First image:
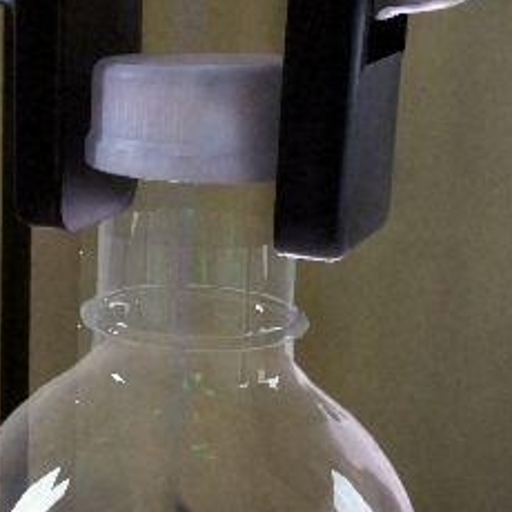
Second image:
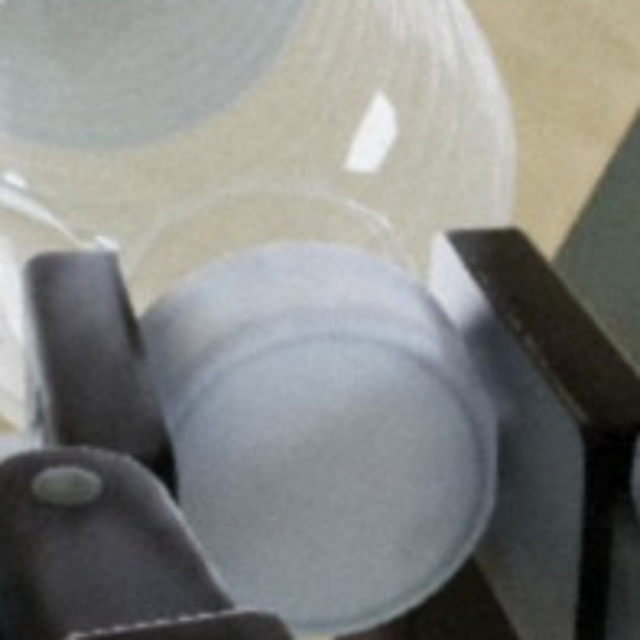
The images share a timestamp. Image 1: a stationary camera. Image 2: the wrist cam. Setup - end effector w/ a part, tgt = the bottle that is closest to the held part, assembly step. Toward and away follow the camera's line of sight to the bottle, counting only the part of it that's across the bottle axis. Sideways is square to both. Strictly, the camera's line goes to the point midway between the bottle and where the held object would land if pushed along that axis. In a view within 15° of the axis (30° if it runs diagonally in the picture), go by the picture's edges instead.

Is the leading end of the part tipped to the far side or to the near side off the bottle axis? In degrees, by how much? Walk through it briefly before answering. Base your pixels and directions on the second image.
Leading end at [287, 411]
10 mm back along its center line: [313, 472]
If it were straight, that would be at [313, 473]
The difference has a component of 0.4 px to the near side
At about 12.07 px/mm, that's 0.4 / 12.07 = 0.0 mm
Its tail end leans asin(0.0 / 10) = 0° that way
=> 0 degrees
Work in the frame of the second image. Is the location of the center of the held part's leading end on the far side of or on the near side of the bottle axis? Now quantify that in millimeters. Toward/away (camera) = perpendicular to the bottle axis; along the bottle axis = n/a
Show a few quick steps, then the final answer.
The second image: leading end at [287, 411], bottle at [264, 333]
The first image: leading end at [206, 163], bottle at [193, 306]
Let g be the gap along the axis, d the offset away from the second image's camera, and s the offset to the right in the second image
s ≈ -0.8 mm
In the second image it looks 6.1 mm out along the axis: 0.45 g + 0.89 d = 6.1
In the first image it looks 16.8 mm out along the axis: 0.97 g + 0.25 d = 16.8
Solving: g = 17.9 mm, d = -2.2 mm
=> Near side, 2.2 mm
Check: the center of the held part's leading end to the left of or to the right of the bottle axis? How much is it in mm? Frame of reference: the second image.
Left, 0.8 mm
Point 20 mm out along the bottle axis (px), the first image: [200, 143]
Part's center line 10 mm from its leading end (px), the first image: [210, 78]
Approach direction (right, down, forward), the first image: [0.00, 0.97, 0.24]
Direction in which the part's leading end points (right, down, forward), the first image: [0.01, 0.97, 0.25]
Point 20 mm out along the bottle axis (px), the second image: [311, 442]
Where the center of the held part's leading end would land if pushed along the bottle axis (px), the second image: [246, 315]
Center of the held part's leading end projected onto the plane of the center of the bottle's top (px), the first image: [199, 310]
